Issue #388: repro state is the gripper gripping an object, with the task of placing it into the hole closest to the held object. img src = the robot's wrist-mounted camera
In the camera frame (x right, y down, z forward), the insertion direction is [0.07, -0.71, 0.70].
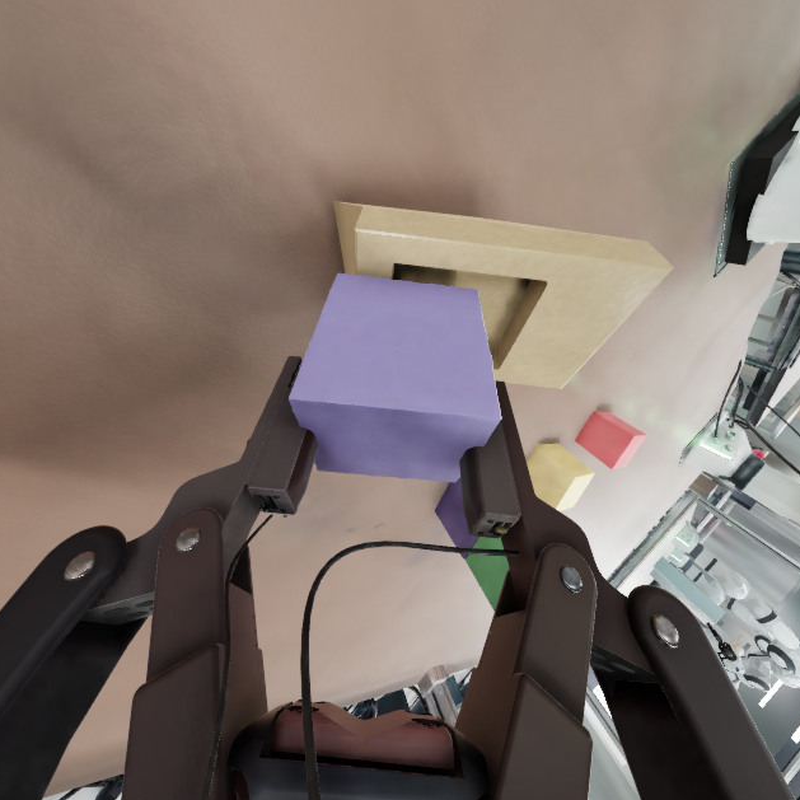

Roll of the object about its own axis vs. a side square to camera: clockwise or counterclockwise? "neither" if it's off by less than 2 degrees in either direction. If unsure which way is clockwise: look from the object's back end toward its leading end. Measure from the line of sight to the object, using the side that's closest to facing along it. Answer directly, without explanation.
neither
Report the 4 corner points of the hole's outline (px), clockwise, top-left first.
(392, 262), (549, 281), (498, 370), (385, 356)
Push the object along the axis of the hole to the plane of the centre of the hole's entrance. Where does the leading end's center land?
(402, 324)
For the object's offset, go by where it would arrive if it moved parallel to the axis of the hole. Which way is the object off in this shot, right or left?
It's off to the left.
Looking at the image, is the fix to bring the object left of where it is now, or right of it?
The fix is to bring it right.
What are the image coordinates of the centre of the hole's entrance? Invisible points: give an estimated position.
(454, 325)
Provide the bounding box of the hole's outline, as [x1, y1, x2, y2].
[385, 262, 549, 370]
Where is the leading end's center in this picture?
(402, 326)
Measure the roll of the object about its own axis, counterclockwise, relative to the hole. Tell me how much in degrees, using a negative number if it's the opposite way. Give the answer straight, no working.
0
